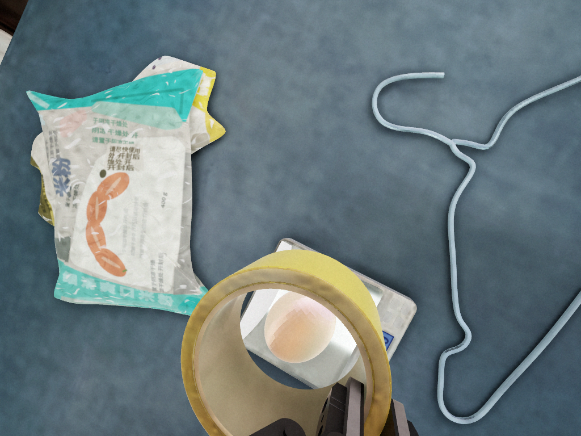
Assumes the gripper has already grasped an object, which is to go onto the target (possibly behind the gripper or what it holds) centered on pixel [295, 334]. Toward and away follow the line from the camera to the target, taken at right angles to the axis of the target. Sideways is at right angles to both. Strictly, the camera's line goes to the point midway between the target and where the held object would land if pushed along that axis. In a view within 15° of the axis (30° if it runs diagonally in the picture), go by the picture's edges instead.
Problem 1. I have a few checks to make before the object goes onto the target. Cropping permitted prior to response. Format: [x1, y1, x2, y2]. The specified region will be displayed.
[160, 156, 440, 436]
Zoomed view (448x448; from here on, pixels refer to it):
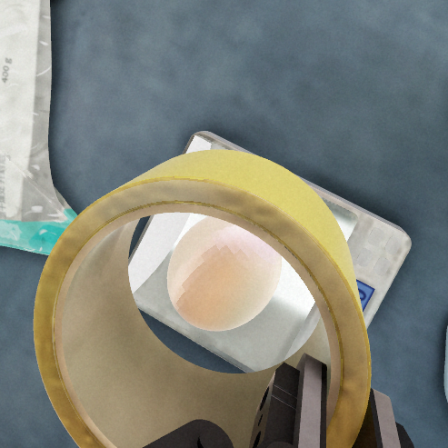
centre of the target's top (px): [217, 286]
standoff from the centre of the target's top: 10.5 mm
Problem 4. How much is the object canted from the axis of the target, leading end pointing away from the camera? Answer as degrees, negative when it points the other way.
-6
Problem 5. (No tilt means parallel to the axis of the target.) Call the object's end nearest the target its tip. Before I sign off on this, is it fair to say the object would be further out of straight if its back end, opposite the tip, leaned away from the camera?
Yes
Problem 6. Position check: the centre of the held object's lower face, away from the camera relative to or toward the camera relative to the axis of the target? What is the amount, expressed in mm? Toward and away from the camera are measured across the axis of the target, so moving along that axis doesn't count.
toward, 9.3 mm
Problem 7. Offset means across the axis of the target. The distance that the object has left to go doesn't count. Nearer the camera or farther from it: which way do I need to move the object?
Farther from it.
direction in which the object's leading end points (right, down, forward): [0.22, -0.05, 0.97]
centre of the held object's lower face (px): [222, 274]
